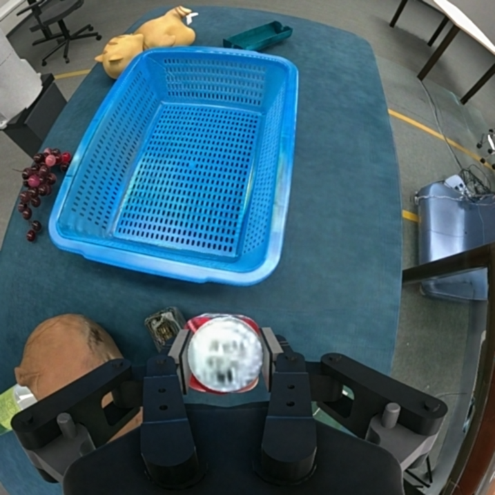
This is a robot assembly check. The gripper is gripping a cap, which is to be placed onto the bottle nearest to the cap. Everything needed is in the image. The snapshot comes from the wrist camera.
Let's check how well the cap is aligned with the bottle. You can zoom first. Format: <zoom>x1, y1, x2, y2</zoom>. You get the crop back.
<zoom>150, 250, 340, 440</zoom>
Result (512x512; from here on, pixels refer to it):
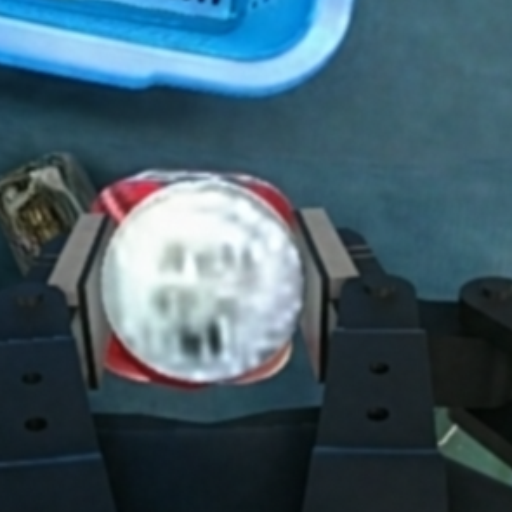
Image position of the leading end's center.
(204,272)
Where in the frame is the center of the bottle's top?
(186,318)
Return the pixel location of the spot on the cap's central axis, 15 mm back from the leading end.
(203,286)
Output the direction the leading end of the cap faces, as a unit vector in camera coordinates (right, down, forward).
[-0.07, 0.22, 0.97]
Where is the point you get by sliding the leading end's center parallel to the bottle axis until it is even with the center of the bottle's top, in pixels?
(204,268)
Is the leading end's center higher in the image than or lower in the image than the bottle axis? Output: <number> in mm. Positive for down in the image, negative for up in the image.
-12
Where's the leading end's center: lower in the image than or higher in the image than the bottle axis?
Higher
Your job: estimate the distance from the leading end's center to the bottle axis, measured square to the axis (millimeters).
12 mm
